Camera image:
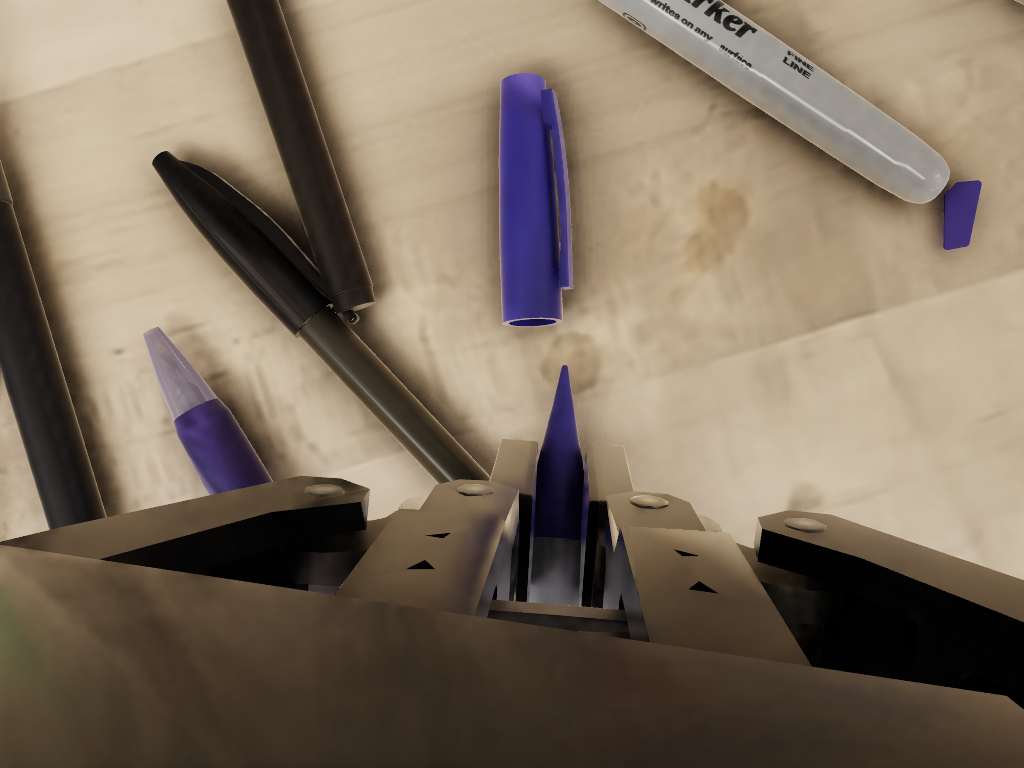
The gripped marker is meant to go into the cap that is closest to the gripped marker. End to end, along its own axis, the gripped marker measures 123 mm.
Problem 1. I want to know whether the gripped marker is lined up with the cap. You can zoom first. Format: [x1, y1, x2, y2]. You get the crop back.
[440, 250, 700, 510]
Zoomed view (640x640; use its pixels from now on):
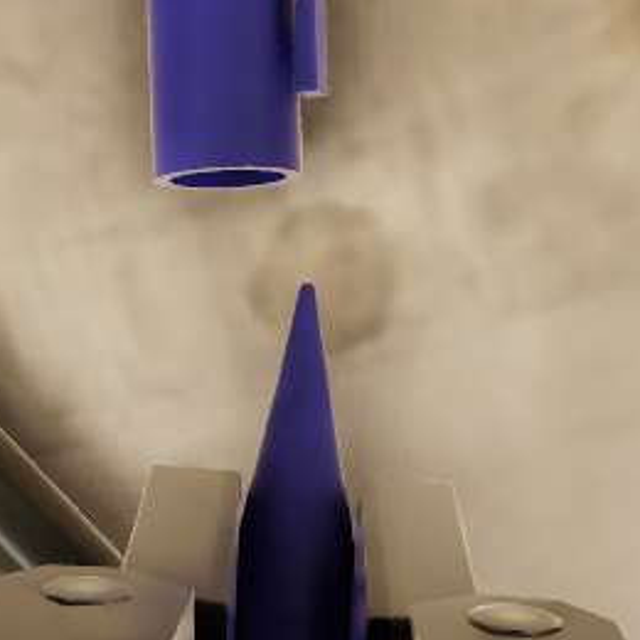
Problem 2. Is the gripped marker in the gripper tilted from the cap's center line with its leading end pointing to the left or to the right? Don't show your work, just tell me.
right
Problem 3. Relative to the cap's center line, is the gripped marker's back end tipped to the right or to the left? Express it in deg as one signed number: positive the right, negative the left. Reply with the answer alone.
-5
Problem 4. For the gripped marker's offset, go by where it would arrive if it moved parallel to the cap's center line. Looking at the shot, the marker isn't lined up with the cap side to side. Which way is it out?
Right
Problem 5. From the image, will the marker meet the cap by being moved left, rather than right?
Yes
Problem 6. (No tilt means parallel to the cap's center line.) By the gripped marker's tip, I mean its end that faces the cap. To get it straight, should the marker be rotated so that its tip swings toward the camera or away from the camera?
Toward the camera
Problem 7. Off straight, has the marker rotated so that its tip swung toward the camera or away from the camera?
Away from the camera
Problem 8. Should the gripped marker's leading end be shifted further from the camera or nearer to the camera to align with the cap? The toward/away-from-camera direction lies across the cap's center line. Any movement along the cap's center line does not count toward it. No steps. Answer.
further
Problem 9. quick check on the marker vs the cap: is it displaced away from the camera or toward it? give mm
toward the camera, 7.6 mm
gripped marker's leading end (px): (307, 284)
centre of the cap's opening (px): (228, 178)
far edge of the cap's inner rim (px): (229, 187)
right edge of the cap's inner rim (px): (287, 176)
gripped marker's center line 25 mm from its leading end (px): (291, 617)
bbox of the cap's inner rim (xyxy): [168, 169, 287, 187]
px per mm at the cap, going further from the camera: 1.9
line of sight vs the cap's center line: 81°
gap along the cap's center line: 9.3 mm
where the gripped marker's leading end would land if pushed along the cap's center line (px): (302, 160)
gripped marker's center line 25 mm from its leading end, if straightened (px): (322, 620)
